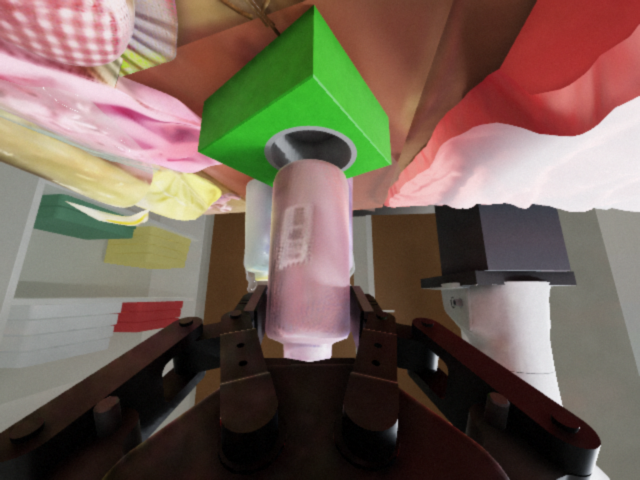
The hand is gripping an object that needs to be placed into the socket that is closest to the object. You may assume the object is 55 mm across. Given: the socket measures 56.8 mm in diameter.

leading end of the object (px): (311, 182)
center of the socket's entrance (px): (310, 156)
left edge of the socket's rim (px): (270, 155)
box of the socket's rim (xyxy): [270, 130, 351, 176]
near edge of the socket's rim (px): (311, 130)
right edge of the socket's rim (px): (351, 158)
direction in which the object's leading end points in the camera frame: [0.00, -0.92, 0.40]
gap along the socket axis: 13 mm
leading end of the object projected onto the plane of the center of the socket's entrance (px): (311, 166)
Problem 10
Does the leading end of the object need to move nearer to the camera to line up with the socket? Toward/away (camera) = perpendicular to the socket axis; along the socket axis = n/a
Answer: yes
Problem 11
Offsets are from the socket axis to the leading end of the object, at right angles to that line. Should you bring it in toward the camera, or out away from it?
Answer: In toward the camera
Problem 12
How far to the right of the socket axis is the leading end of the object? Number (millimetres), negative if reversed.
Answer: 0
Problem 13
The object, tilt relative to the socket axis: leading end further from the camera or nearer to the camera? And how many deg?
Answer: further, 11°
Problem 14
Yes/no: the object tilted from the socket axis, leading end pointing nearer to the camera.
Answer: no
